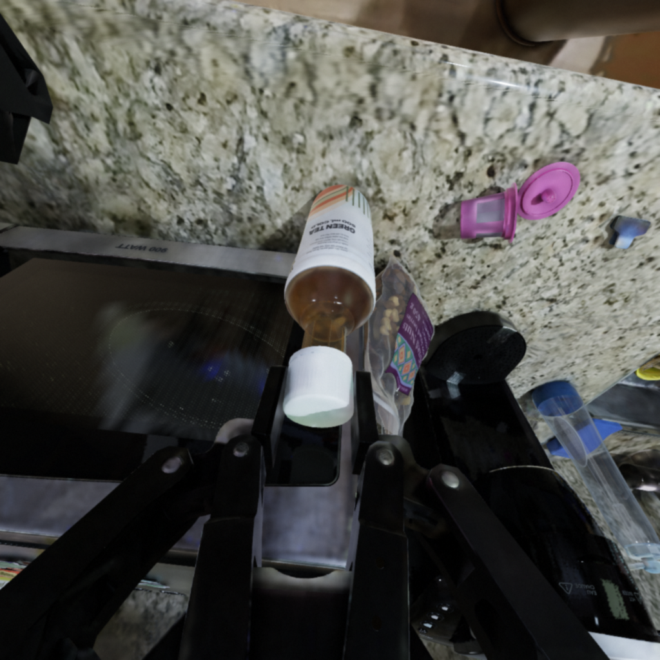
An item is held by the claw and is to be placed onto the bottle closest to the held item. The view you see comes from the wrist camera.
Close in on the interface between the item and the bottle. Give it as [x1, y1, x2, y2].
[210, 260, 430, 480]
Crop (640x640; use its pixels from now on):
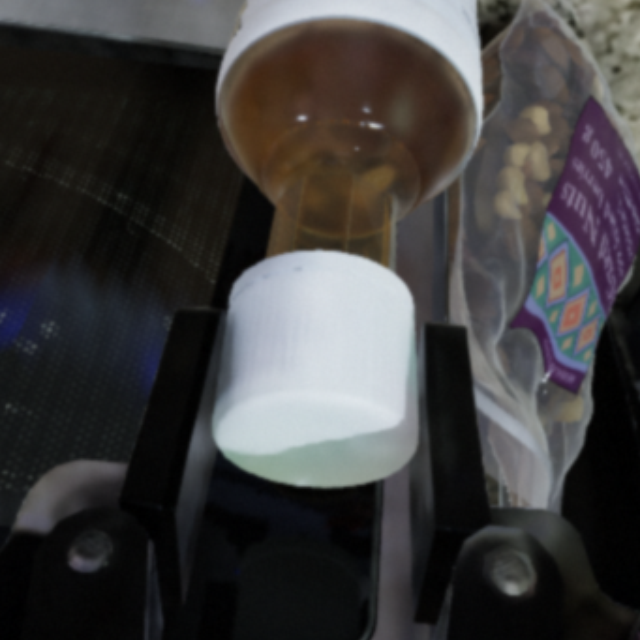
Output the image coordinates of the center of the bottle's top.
(328, 293)
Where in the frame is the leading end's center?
(321, 307)
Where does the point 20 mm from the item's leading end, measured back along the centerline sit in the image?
(311, 419)
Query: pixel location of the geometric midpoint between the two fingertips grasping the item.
(320, 353)
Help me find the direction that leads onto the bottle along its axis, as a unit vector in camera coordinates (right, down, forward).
[0.07, -0.69, 0.72]
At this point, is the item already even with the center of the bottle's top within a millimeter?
no
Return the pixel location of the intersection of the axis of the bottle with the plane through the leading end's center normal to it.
(320, 364)
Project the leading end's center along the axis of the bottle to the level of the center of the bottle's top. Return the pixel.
(330, 235)
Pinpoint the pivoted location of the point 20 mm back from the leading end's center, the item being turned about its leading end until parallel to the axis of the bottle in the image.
(308, 413)
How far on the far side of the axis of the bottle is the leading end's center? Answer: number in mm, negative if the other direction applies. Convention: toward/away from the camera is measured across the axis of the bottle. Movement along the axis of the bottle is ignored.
-15.8
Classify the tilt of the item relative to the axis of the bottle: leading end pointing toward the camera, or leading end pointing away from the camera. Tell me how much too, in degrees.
toward, 5°
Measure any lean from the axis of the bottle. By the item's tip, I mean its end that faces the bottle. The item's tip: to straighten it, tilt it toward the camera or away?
Away, by 5°.
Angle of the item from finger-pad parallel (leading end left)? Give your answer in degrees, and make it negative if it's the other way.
0
